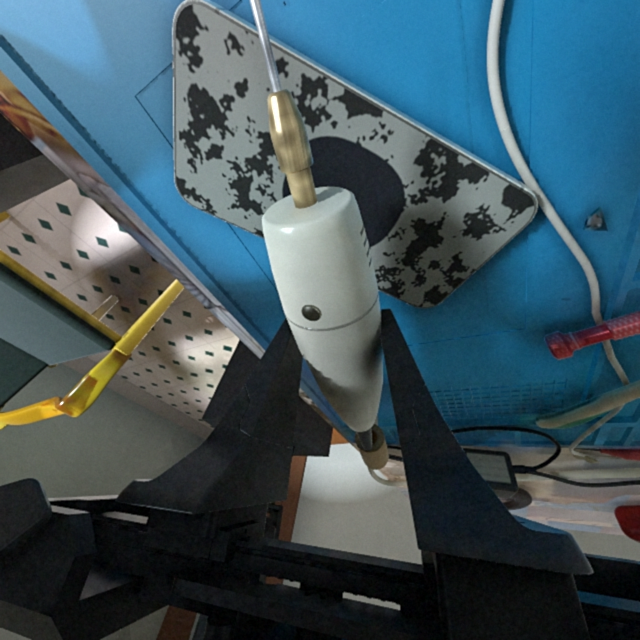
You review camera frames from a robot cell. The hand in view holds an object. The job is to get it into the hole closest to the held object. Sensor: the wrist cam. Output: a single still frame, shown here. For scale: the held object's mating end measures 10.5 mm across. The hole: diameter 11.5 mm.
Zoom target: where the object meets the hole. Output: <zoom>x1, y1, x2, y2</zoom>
<zoom>340, 400, 440, 500</zoom>
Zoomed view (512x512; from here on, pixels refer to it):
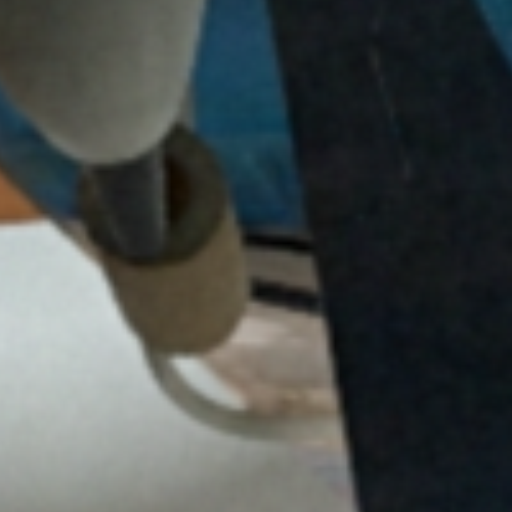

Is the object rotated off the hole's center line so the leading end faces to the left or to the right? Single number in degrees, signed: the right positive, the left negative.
-2

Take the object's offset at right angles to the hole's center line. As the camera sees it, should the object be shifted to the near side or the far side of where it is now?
the far side

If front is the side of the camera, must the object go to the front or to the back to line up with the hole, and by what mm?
To the back, 6.8 mm.
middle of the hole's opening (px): (150, 190)
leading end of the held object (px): (141, 239)

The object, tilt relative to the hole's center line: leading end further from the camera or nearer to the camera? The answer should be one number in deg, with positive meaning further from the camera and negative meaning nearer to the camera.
-2

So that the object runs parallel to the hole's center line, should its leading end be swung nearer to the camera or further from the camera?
further
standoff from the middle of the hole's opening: 2.1 mm
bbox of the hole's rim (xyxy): [109, 149, 192, 232]
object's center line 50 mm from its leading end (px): (94, 51)
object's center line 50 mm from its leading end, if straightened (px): (84, 70)
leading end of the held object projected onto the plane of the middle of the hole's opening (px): (143, 245)
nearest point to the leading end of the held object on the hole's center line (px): (148, 184)
